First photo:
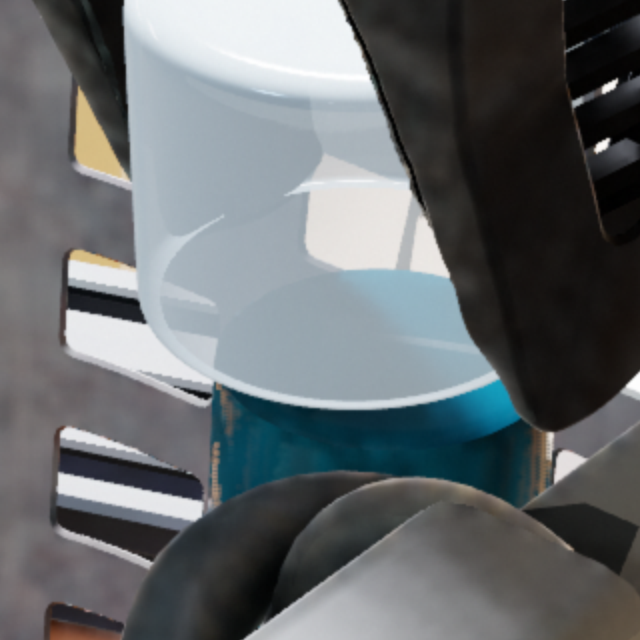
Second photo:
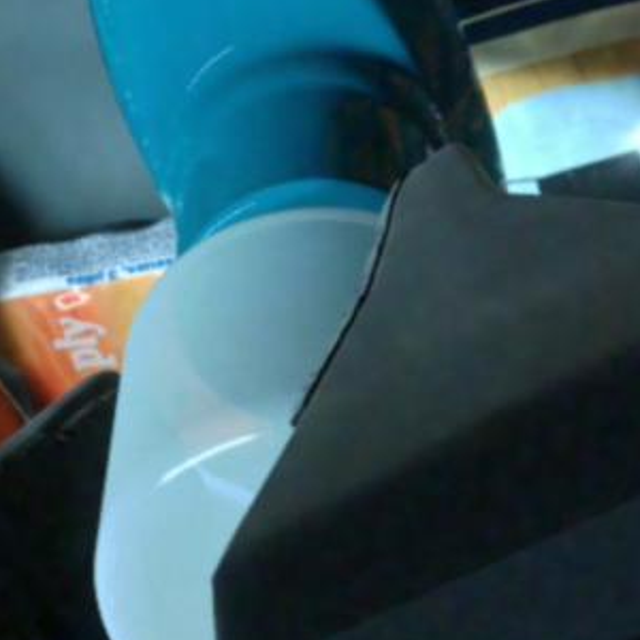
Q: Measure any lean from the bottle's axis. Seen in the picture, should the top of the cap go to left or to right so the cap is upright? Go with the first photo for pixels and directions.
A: right
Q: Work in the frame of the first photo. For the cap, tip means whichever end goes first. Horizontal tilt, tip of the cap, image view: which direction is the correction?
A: Left
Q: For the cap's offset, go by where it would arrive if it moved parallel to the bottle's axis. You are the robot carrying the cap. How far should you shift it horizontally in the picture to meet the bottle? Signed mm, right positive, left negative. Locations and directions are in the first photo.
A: +2.3 mm
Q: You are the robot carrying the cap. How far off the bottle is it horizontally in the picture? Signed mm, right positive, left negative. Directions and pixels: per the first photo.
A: -2.3 mm
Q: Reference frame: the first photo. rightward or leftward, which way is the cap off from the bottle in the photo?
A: leftward
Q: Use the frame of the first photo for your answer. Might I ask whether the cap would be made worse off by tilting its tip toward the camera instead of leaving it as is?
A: No
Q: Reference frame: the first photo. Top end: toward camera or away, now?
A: toward
